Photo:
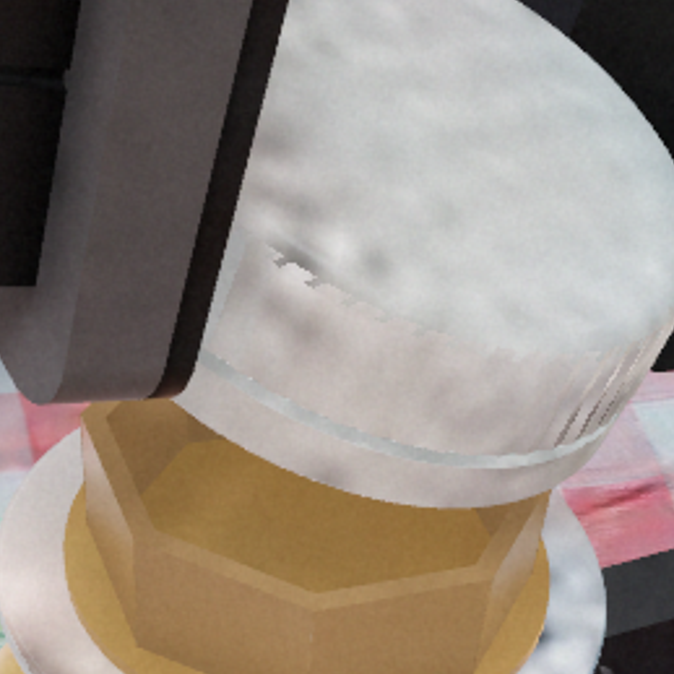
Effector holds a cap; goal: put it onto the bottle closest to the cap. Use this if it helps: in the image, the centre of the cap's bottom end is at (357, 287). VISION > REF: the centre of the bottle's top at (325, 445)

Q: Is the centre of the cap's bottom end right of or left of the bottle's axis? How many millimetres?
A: right, 1.2 mm

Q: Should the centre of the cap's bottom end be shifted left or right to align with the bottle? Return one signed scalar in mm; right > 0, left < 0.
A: -1.2

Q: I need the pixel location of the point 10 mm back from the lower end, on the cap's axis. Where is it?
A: (412, 157)

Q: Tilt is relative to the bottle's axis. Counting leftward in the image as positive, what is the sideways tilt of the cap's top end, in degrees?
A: -14°

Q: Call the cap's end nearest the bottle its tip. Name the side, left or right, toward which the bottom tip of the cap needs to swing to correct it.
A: right

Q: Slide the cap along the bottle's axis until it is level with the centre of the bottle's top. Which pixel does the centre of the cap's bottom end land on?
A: (345, 418)

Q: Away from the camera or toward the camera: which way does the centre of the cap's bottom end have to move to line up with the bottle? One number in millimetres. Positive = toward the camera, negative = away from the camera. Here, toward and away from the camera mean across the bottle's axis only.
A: 3.0

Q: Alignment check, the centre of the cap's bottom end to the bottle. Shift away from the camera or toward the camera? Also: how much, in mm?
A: toward, 3.0 mm

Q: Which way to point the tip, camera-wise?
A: Toward the camera.

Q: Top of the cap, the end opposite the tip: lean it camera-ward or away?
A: Away

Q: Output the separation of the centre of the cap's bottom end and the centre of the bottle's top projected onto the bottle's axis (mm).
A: 10.3 mm
